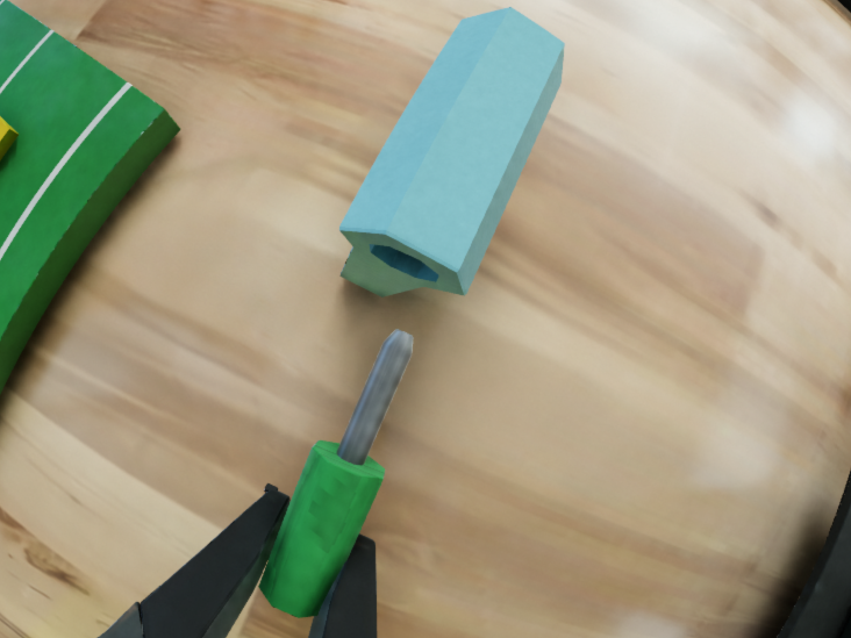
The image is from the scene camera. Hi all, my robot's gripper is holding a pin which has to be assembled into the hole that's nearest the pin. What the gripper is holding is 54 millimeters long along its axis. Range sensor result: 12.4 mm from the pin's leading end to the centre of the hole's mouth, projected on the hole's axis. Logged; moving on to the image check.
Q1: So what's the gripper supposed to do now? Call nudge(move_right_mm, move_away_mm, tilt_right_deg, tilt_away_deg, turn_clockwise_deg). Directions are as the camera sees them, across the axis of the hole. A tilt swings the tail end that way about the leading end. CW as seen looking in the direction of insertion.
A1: nudge(-5.3, 8.0, -1, -7, 0)
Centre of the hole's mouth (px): (403, 263)
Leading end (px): (404, 332)
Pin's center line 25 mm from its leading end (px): (346, 466)
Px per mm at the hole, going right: 5.4
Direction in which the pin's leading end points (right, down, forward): [0.41, -0.91, -0.06]
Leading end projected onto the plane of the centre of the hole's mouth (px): (435, 266)
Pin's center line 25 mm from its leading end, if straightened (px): (342, 470)
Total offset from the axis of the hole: 10 mm
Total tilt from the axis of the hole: 7°
